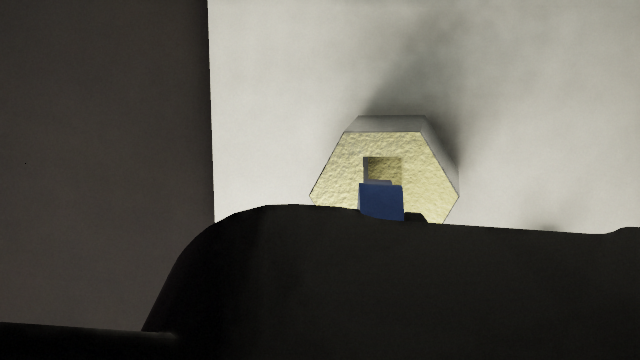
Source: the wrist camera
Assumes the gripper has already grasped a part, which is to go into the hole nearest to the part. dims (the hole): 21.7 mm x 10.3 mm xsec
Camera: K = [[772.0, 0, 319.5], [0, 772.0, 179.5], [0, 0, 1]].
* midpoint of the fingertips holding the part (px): [375, 228]
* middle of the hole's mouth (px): [382, 196]
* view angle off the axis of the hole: 14°
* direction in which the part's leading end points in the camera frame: [0.02, -0.25, 0.97]
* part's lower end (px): [374, 216]
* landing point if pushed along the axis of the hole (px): [383, 194]
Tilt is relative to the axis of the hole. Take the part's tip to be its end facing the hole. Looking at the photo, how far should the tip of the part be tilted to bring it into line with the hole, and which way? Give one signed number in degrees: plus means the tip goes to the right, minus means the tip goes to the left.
9°
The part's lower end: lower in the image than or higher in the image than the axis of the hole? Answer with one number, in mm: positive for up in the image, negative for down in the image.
1
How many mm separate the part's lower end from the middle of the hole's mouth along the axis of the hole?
Hard to tell from nearly end-on: roughly 7 to 29 mm. A side view would help.
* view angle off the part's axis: 17°
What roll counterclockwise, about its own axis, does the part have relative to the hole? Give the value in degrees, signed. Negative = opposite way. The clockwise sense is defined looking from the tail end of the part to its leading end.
-5
